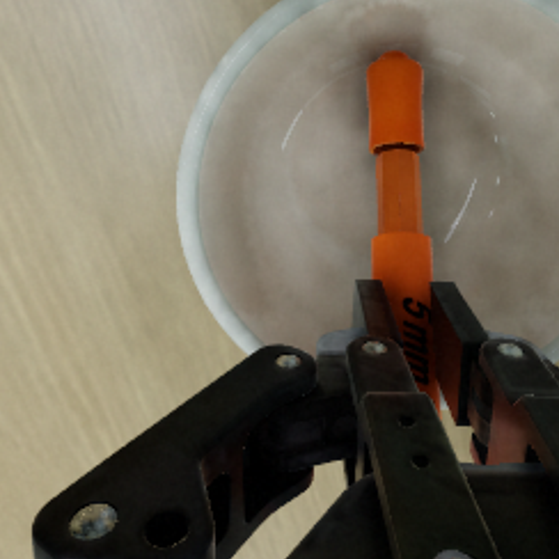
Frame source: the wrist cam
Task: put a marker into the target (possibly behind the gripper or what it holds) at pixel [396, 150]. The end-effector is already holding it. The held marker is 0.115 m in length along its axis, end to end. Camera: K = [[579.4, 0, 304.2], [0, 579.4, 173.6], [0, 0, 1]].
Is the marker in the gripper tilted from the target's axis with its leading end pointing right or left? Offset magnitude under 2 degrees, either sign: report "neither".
neither

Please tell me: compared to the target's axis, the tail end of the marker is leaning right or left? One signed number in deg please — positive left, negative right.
0

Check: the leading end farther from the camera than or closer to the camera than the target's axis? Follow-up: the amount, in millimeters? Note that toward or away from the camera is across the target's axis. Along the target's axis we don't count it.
Can't tell exactly from this view: somewhere between 8.0 mm closer and 3.0 mm farther. A closer look or another angle would help.

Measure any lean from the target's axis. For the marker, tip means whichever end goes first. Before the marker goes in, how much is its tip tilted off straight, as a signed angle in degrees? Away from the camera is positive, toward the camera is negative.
+6°

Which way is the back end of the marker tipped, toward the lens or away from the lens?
Toward the lens
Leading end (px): (397, 157)
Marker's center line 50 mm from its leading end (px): (403, 318)
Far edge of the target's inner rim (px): (396, 156)
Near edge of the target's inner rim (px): (396, 142)
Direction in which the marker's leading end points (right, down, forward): [0.03, -0.93, 0.36]
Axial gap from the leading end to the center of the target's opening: 2.5 mm
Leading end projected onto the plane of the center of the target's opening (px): (397, 149)
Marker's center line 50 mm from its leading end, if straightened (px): (402, 319)
